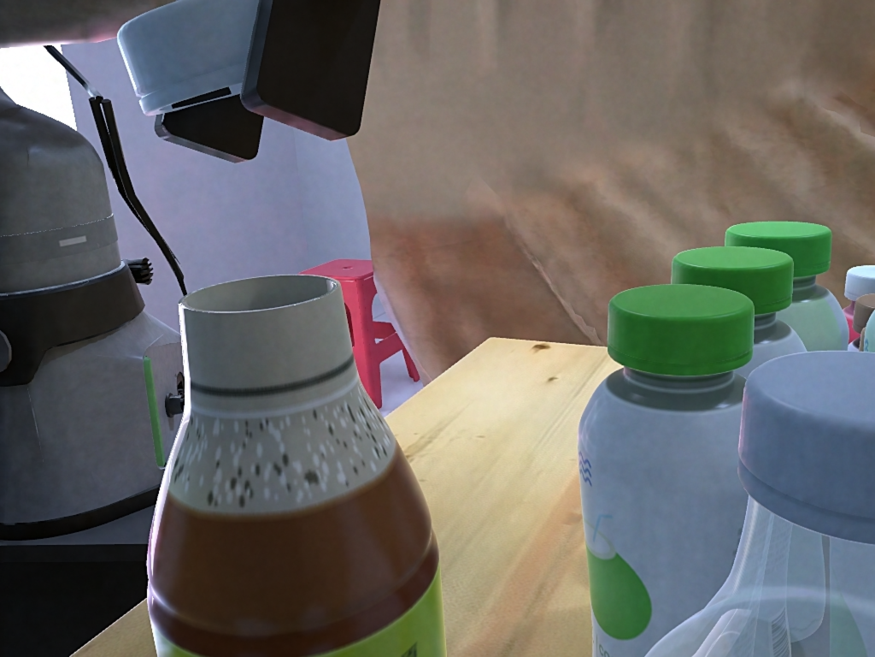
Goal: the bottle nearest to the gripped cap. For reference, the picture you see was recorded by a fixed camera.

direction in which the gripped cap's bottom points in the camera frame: [0.27, 0.91, 0.30]
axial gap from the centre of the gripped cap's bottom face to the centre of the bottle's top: 39.4 mm

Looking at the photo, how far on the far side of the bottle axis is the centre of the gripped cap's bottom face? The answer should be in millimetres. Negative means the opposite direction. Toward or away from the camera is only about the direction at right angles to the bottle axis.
13.2

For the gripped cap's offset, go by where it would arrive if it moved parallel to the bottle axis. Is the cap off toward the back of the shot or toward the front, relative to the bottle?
Toward the back
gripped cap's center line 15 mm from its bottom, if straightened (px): (229, 9)

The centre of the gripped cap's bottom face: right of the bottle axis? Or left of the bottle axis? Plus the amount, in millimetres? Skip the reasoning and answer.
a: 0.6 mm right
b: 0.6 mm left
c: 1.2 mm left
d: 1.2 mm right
d

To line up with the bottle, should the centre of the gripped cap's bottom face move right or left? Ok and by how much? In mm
left, 1.2 mm
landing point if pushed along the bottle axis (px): (265, 278)
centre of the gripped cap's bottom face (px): (240, 89)
